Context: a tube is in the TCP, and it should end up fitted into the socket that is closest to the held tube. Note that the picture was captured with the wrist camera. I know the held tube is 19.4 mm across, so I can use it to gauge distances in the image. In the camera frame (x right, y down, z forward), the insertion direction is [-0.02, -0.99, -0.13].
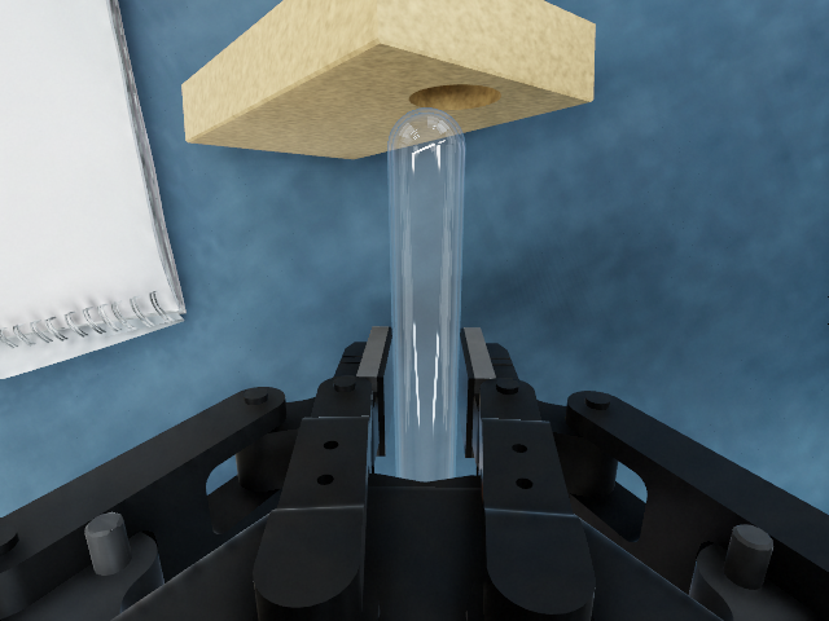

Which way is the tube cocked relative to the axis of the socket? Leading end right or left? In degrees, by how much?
Right, 1.4°
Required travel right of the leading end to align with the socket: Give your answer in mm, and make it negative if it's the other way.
6.7
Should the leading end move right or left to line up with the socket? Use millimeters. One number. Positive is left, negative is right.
-6.7
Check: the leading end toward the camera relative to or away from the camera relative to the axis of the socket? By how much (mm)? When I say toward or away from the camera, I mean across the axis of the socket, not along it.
Away, 3.8 mm
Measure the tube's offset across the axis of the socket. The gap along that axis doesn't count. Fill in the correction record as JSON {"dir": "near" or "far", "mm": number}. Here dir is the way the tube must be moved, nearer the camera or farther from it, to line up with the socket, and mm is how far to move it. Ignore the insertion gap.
{"dir": "near", "mm": 3.8}
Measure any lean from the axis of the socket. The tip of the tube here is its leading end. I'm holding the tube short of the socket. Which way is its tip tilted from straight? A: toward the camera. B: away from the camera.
A
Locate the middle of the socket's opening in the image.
(454,98)
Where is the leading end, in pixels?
(426,107)
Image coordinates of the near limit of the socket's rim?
(456,84)
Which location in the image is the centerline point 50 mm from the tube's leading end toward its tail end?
(426,299)
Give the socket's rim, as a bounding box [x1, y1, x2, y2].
[408, 84, 501, 109]
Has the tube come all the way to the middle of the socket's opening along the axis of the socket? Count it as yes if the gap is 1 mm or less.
Yes
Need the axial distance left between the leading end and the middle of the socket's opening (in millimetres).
0.9 mm
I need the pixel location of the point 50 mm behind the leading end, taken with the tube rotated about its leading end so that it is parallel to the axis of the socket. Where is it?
(429,313)
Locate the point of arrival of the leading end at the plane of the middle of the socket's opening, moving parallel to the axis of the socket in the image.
(426,103)
